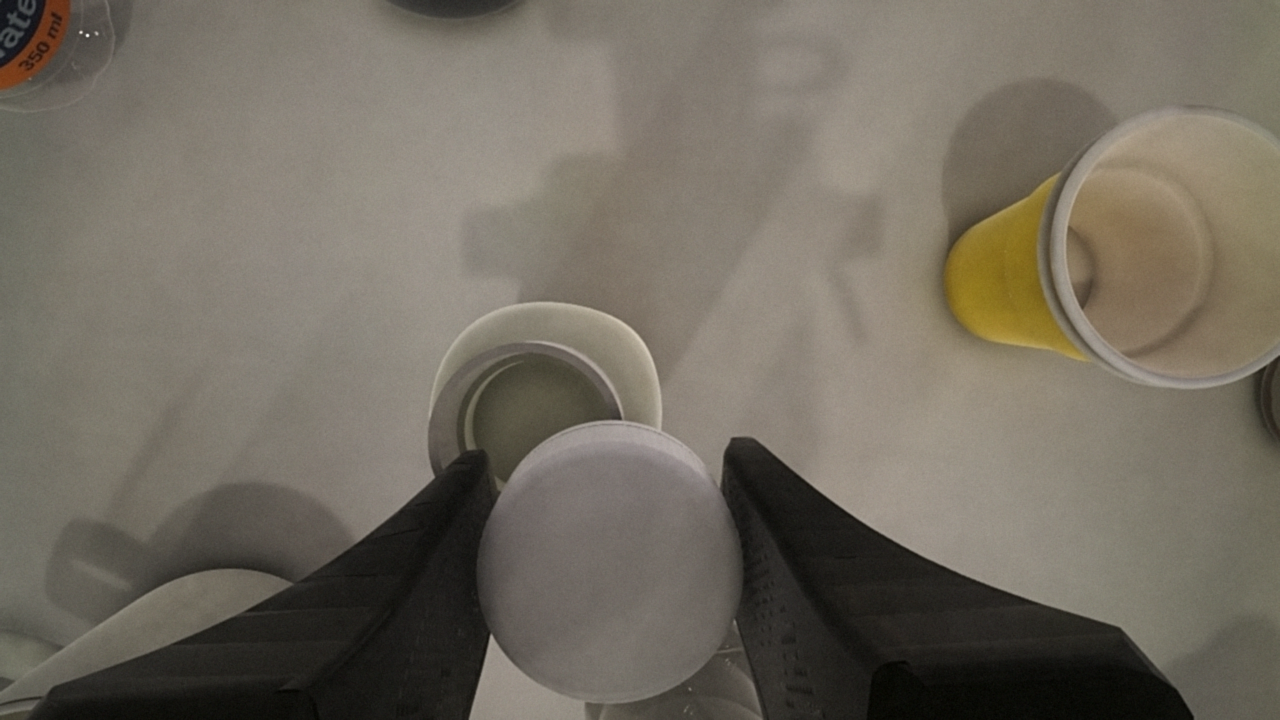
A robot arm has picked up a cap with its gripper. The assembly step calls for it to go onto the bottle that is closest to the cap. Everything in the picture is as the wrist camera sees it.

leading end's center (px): (611, 536)
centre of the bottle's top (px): (526, 440)
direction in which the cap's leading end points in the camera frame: [-0.03, -0.07, 1.00]

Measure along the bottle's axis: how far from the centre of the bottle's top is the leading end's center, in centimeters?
Hard to tell from nearly end-on: about 0 to 0.9 cm. A look from the side would help.
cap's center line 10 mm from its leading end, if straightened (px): (612, 554)
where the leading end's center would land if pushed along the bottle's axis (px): (611, 530)

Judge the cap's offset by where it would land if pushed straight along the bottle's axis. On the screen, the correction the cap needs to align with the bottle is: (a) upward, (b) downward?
(a) upward

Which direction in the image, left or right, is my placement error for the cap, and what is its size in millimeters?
Right, 14 mm

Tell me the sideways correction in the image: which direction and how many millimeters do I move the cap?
Left, 14 mm

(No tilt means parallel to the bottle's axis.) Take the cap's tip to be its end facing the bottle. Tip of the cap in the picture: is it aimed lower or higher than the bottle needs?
higher

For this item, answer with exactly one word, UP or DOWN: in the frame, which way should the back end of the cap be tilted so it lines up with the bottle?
UP
